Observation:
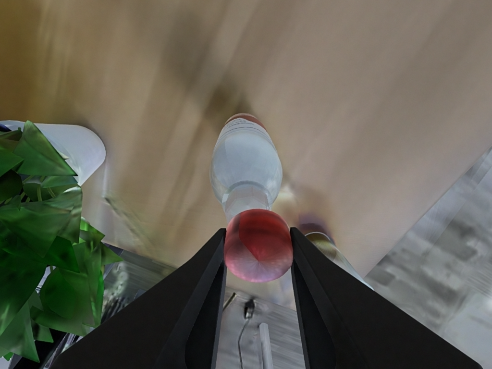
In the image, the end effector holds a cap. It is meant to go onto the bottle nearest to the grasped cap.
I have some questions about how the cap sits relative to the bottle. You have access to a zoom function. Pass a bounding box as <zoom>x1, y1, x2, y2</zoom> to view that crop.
<zoom>190, 170, 310, 290</zoom>
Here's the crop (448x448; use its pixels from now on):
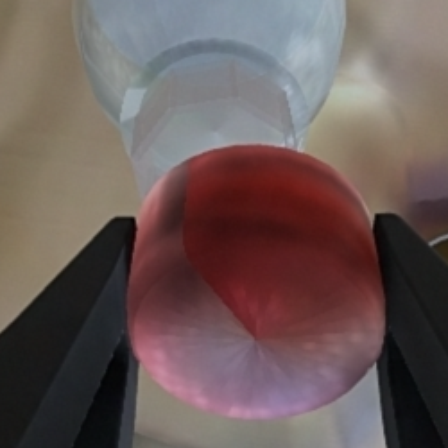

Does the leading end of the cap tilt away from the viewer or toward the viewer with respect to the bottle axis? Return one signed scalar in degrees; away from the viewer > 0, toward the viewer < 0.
-6

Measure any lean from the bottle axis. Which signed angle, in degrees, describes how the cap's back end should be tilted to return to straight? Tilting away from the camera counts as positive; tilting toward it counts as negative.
-6°
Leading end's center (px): [254, 240]
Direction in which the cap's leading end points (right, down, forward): [0.03, -0.51, 0.86]
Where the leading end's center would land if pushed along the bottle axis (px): [246, 173]
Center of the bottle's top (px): [217, 173]
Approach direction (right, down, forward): [-0.03, -0.41, 0.91]
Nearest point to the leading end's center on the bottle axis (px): [221, 240]
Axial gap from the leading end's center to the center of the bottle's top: 16.8 mm
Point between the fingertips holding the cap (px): [255, 251]

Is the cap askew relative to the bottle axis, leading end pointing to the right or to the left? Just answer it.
Right

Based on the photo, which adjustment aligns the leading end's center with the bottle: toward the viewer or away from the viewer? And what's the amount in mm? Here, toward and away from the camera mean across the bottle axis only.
Toward, 0.5 mm

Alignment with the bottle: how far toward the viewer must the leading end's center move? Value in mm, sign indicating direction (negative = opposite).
0.5
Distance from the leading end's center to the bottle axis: 4.6 mm
